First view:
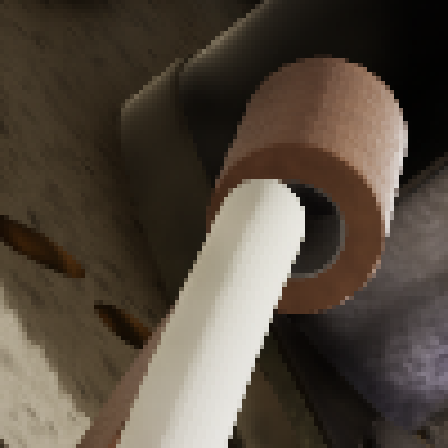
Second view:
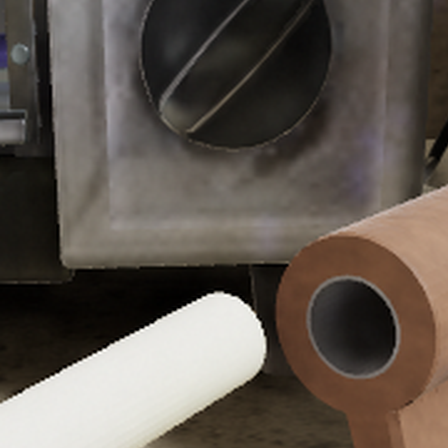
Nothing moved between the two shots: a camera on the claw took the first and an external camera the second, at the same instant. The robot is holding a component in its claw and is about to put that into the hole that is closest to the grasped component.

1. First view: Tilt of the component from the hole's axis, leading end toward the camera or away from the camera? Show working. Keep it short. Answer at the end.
If it were straight, the component would be seen about 19° from end-on
It's seen about 22° from end-on
Its back end leans 22 - 19 = 3° away from the camera, so its leading end points toward the camera
Answer: Toward

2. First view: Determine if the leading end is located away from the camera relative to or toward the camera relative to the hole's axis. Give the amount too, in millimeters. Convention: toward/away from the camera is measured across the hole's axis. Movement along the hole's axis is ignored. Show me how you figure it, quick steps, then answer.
The first view: leading end at [265, 215], hole at [294, 230]
The second view: leading end at [236, 332], hole at [352, 327]
Let g be the gap along the axis, d the offset away from the first view's camera, and s the offset to the right in the first view
s ≈ -3.8 mm
In the first view it looks -0.6 mm out along the axis: 0.32 g + 0.95 d + 0.02 s = -0.6
In the second view it looks 11.2 mm out along the axis: 0.59 g + 0.01 d - 0.81 s = 11.2
Solving: g = 13.9 mm, d = -5.2 mm
Answer: 5.2 mm toward

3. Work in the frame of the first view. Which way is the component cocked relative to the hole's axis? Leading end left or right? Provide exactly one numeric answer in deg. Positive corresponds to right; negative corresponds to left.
3
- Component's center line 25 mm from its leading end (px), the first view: [227, 293]
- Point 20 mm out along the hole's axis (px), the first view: [278, 284]
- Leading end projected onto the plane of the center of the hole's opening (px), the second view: [307, 299]
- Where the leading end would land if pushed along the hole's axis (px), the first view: [277, 180]

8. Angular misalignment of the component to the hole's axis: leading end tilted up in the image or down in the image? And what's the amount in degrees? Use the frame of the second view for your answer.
3° up

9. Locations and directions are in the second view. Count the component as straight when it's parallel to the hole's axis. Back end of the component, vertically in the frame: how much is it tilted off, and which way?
3°, down
